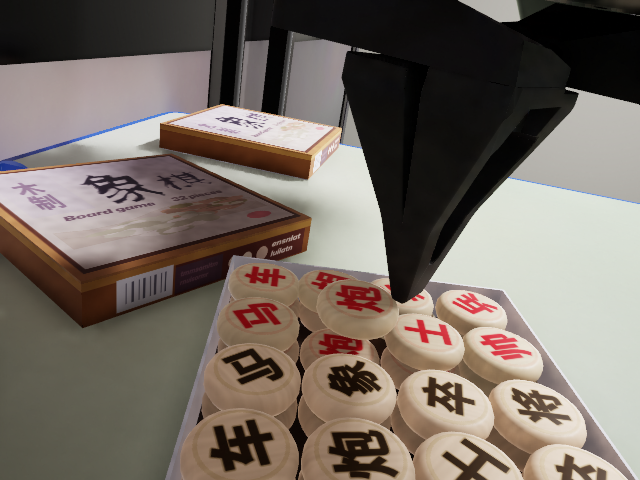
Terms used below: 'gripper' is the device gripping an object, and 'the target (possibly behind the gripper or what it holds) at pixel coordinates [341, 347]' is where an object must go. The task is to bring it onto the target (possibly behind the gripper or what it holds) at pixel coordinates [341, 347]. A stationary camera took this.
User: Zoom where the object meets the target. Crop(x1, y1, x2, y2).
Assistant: crop(260, 240, 440, 420)
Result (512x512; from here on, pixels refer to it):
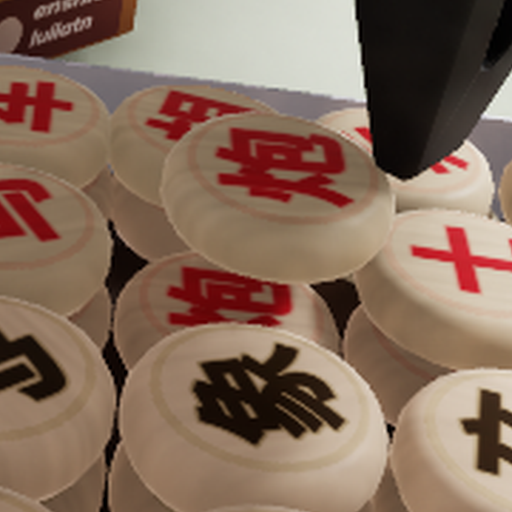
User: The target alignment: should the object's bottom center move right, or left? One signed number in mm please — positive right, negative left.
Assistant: -2.6
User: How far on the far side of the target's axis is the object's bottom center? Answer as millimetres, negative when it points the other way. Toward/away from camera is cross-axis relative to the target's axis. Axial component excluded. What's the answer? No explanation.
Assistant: 3.0
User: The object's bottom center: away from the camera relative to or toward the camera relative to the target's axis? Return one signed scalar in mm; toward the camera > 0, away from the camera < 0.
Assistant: -3.0
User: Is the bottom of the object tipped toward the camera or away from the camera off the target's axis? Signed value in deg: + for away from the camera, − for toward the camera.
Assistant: 4.2
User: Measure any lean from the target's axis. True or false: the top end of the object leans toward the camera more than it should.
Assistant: True
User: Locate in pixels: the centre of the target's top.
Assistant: (232,304)
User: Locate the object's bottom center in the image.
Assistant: (271,222)
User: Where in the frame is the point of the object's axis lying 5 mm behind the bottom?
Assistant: (278,187)
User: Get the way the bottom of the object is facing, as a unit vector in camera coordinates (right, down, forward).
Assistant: [-0.12, 0.88, 0.46]
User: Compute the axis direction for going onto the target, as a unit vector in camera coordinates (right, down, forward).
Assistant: [-0.15, 0.91, 0.39]
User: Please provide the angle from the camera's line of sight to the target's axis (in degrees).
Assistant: 55.8°
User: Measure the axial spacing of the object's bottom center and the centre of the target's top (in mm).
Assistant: 10.2 mm
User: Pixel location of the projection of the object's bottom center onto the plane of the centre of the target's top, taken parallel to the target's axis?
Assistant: (256,295)
